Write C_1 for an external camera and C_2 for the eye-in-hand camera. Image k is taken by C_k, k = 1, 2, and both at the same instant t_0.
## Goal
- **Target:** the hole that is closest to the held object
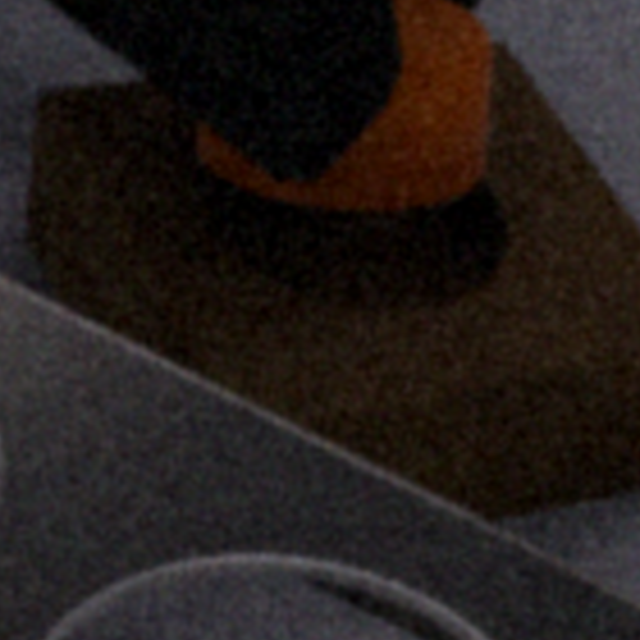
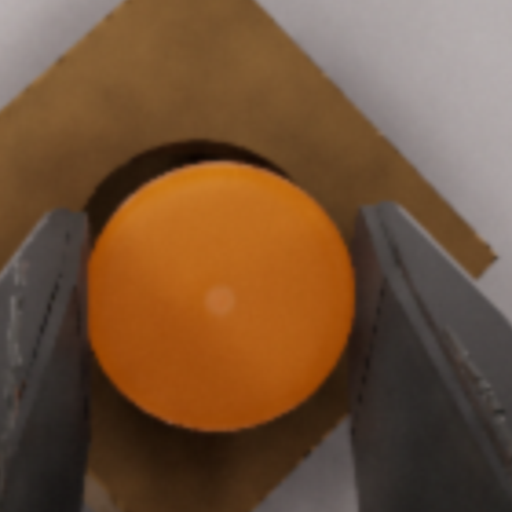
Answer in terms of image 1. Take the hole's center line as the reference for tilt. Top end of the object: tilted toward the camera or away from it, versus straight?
Away
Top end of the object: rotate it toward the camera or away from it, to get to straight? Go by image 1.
Toward
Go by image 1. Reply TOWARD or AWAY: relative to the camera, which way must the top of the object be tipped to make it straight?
TOWARD
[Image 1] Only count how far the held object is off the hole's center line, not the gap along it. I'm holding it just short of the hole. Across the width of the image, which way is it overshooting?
To the left.
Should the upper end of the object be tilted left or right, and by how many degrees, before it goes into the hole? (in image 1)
Right, 6.5 degrees
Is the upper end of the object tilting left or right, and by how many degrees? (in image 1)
Left, 6.5 degrees
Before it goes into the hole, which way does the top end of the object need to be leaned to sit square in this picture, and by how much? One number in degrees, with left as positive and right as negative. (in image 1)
-6.5°
